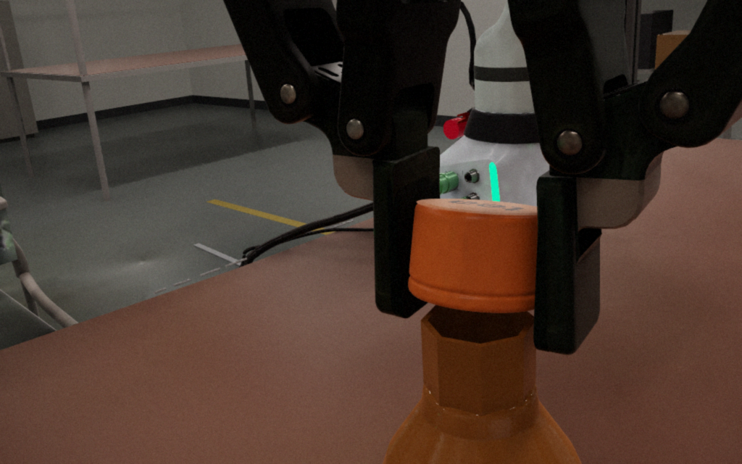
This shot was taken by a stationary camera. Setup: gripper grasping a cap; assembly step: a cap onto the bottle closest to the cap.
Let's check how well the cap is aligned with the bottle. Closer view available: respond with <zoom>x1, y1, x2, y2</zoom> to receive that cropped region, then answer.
<zoom>360, 150, 600, 390</zoom>
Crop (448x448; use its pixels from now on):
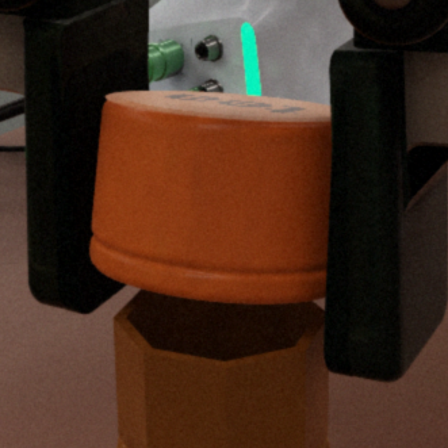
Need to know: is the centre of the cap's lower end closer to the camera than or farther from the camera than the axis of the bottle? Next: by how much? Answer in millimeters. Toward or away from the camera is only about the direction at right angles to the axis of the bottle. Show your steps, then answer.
Lower end at (216, 272), bottle at (219, 316)
Gap along the axis ≈ 4.5 mm
Pushed straight on, it lands at (216, 306)
Its miss has a component of 9.5 px farther from the camera
Scale that way ≈ 3.62 px/mm
Offset = 9.5 / 3.62 = 2.6 mm
Answer: Farther, 2.6 mm
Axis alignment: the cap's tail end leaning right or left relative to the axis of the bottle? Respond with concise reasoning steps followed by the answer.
Lower end at (216, 272)
20 mm back along its center line: (229, 110)
If it were straight, that would be at (213, 117)
The difference has a component of 16.5 px right
At about 8.53 px/mm, that's 16.5 / 8.53 = 1.9 mm
Its tail end leans asin(1.9 / 20) = 5° that way, so its lower end points left
Answer: Right
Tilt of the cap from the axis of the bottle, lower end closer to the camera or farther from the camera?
Closer
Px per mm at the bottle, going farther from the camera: 3.7
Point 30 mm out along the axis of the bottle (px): (215, 78)
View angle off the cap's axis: 77 degrees
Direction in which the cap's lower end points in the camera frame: [-0.06, 0.99, 0.15]
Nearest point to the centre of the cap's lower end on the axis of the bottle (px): (219, 282)
